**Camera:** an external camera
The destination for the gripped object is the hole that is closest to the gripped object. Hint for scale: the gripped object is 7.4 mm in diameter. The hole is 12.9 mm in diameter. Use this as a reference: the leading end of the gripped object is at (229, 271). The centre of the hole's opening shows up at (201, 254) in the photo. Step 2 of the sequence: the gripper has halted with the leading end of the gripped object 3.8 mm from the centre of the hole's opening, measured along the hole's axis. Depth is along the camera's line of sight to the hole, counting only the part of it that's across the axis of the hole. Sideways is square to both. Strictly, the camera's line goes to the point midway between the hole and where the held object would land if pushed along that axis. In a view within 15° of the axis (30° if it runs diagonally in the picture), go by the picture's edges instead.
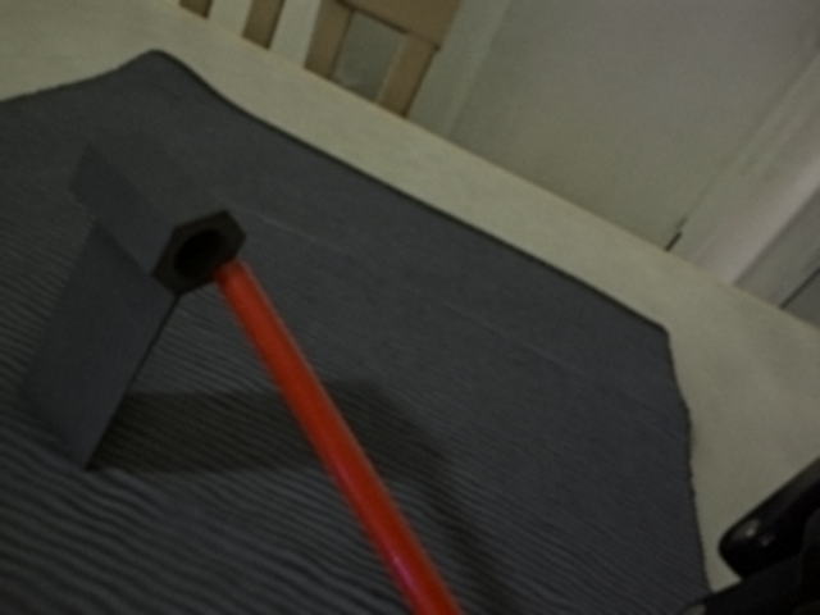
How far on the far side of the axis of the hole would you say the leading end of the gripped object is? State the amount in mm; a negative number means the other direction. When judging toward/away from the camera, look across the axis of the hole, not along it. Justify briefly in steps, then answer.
Leading end at (229, 271), hole at (201, 254)
Gap along the axis ≈ 3.8 mm
Pushed straight in, it lands at (218, 260)
Its miss has a component of 16.1 px to the far side
Scale that way ≈ 2.91 px/mm
Offset = 16.1 / 2.91 = 5.5 mm
Answer: +5.5

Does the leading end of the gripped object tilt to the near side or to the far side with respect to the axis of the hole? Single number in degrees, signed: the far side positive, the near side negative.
-8

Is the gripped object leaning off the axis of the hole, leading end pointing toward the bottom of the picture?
no
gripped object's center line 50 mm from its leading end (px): (351, 469)
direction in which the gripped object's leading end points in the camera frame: [-0.56, -0.80, 0.24]
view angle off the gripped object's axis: 64°
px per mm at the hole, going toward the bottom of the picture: 4.8
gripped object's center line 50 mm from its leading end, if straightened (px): (391, 428)
